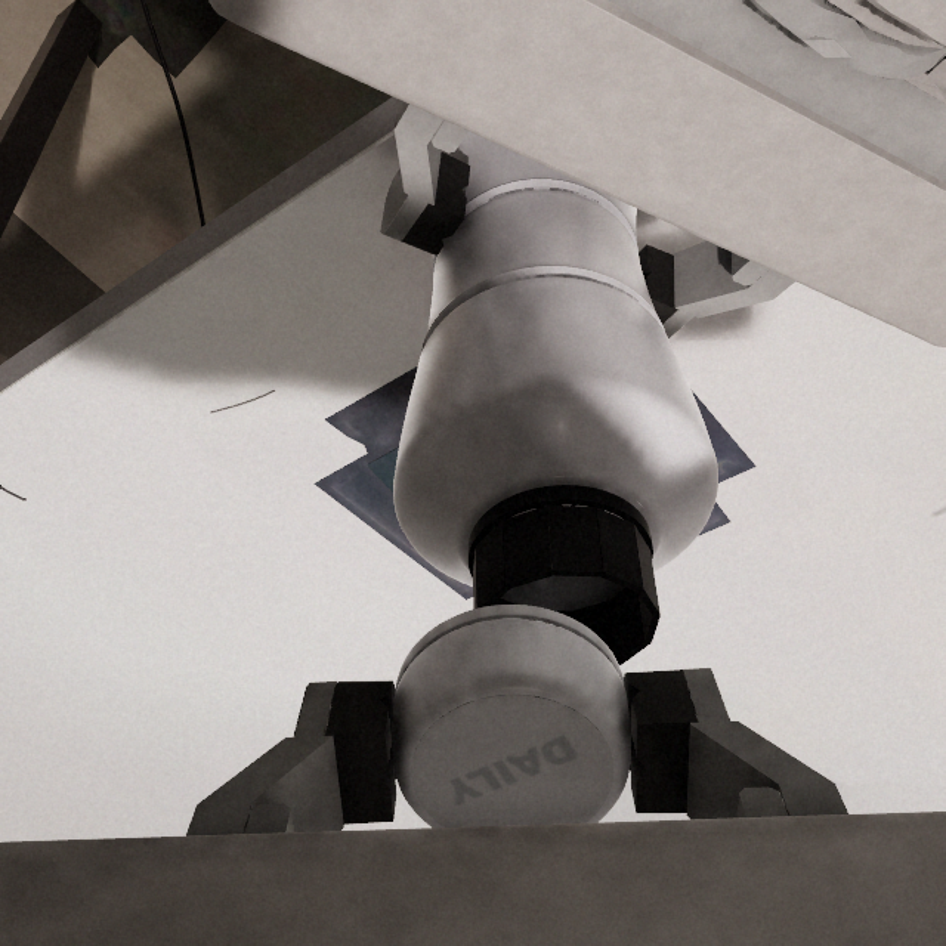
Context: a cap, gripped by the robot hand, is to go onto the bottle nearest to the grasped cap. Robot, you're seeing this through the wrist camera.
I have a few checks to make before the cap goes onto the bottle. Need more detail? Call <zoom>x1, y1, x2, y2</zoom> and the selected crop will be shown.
<zoom>270, 476, 740, 946</zoom>
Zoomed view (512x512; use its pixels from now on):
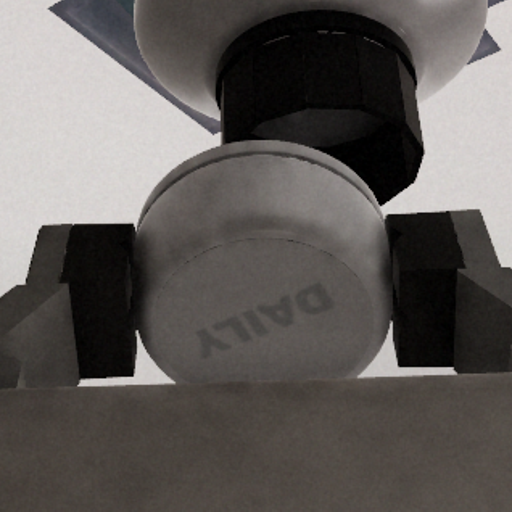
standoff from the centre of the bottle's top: 14.4 mm
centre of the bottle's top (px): (322, 164)
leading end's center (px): (260, 240)
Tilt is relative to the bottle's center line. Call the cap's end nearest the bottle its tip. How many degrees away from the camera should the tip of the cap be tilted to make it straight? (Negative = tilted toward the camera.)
-19°
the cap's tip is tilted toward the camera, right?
no
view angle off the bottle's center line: 56 degrees
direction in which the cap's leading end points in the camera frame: [0.01, -0.47, 0.88]
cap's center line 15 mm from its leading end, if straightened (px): (264, 327)
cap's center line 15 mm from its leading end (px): (262, 306)
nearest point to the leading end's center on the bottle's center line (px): (328, 239)
